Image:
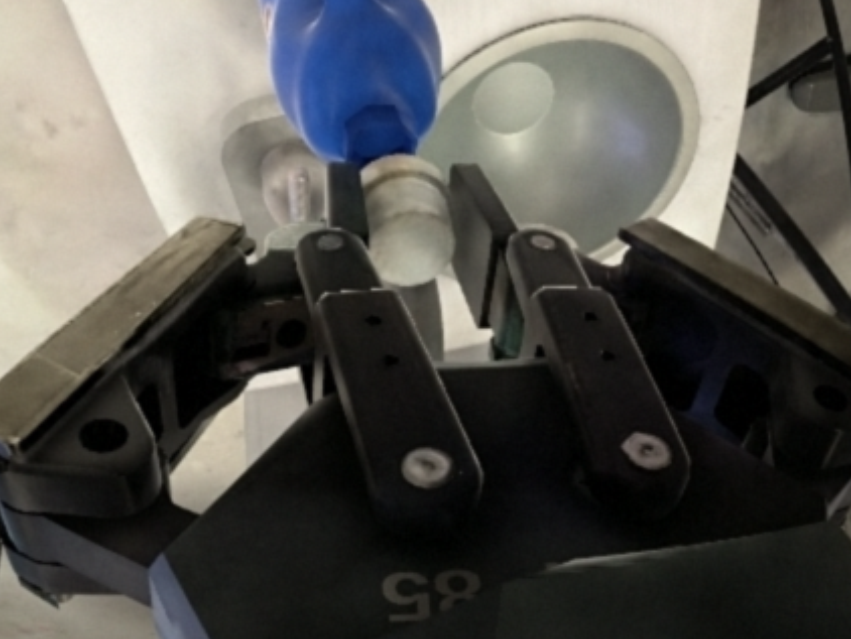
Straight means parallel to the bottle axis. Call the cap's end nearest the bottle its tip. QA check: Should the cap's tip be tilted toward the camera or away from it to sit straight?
The tip should be tilted 15° toward the camera.

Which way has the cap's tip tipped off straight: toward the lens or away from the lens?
Away from the lens, by 15°.

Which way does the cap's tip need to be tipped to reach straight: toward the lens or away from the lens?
Toward the lens, by 15°.
